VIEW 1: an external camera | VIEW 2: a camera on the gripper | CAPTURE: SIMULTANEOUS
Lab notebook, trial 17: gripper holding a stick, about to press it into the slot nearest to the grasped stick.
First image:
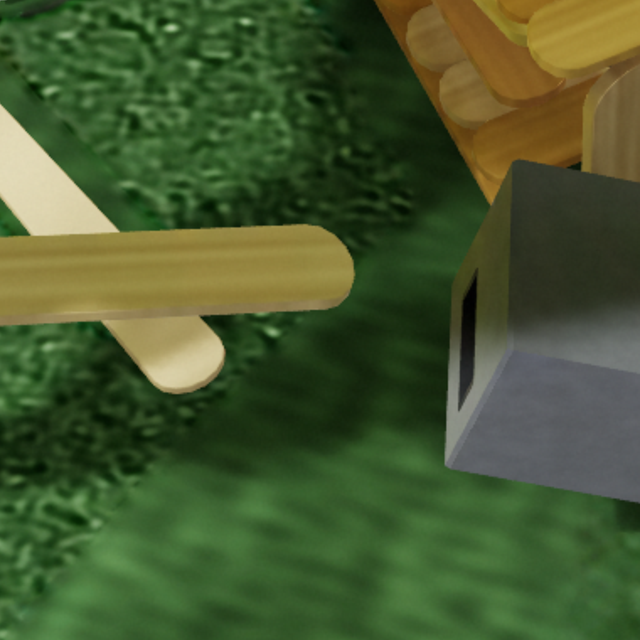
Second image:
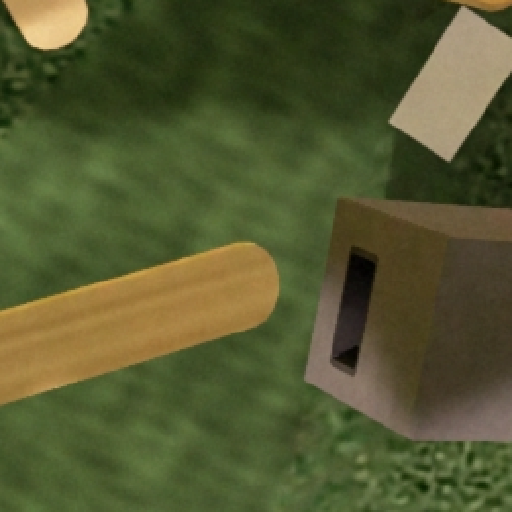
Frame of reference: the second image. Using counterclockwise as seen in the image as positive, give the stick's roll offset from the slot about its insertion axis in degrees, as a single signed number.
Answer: 4

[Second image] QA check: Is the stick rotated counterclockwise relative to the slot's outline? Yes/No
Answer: Yes

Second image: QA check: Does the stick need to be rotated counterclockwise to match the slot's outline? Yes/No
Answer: No

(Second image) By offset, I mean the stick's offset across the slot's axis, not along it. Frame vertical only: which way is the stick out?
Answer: Toward the top

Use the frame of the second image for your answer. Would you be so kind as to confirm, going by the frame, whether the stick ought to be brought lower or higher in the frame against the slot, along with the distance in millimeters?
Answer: Lower, 4 mm

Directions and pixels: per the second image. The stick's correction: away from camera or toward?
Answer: Away from the camera.

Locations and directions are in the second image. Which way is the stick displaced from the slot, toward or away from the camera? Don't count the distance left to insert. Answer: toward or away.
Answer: toward

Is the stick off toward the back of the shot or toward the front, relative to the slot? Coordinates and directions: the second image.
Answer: Toward the front

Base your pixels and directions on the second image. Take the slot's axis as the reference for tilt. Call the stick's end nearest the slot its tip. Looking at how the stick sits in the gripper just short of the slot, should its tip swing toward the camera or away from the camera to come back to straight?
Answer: Its tip should swing 2° away from the camera.

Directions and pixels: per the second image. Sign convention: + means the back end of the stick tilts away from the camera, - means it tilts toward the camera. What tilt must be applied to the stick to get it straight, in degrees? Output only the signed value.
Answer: -2

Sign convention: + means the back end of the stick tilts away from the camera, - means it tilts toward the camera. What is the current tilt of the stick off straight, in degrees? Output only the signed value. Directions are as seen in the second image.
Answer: +2

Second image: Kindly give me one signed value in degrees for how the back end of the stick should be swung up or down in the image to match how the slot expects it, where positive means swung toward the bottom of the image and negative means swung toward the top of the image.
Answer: -17°
